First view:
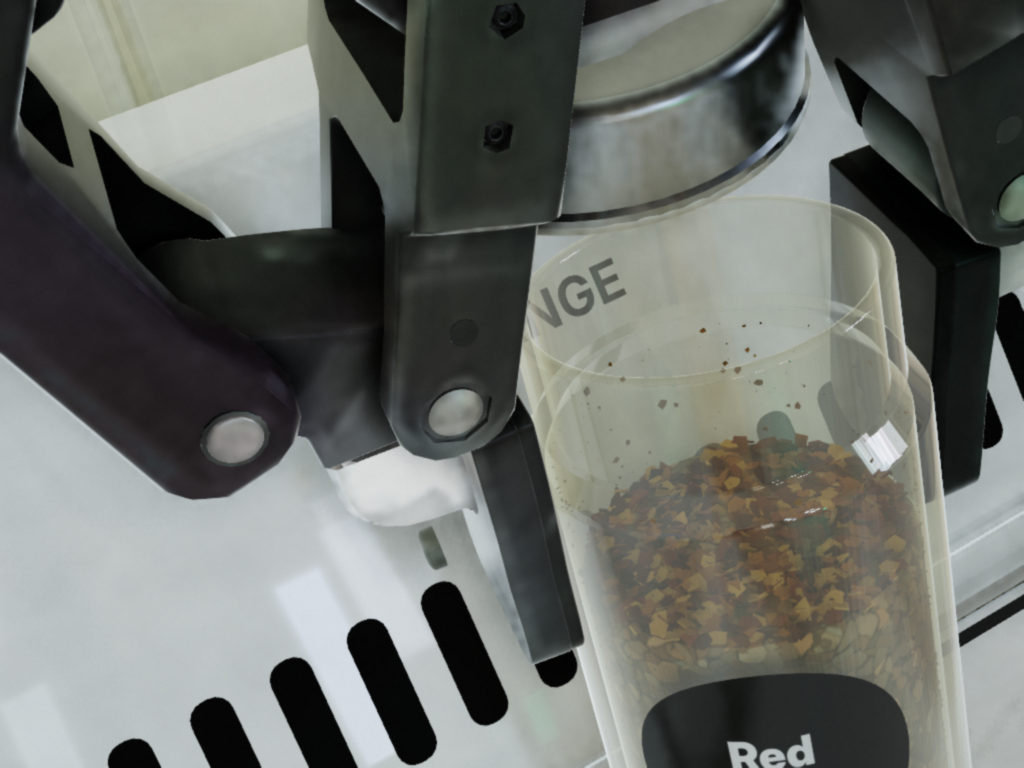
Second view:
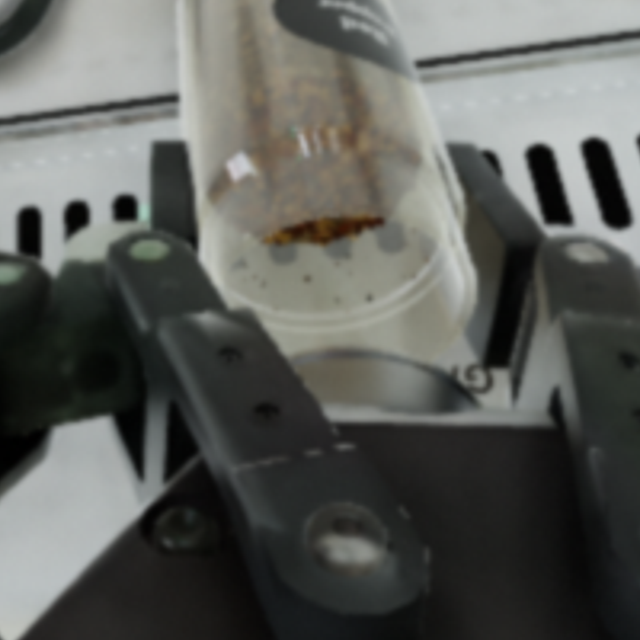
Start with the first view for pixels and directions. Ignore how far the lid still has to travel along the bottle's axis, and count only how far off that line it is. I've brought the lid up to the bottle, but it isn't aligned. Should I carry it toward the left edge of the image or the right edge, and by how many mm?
The right edge, 7 mm
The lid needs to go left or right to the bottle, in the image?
Right
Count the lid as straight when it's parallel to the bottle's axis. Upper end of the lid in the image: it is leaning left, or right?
right
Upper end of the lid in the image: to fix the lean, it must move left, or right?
left
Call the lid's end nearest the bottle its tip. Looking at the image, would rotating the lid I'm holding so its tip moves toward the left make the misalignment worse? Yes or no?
Yes
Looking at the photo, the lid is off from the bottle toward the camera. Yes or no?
No
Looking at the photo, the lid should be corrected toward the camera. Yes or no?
Yes
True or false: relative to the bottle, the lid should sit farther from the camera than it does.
False
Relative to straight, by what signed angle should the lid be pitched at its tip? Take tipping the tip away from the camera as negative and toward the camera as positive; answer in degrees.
+14°
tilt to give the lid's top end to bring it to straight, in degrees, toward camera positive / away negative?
-14°
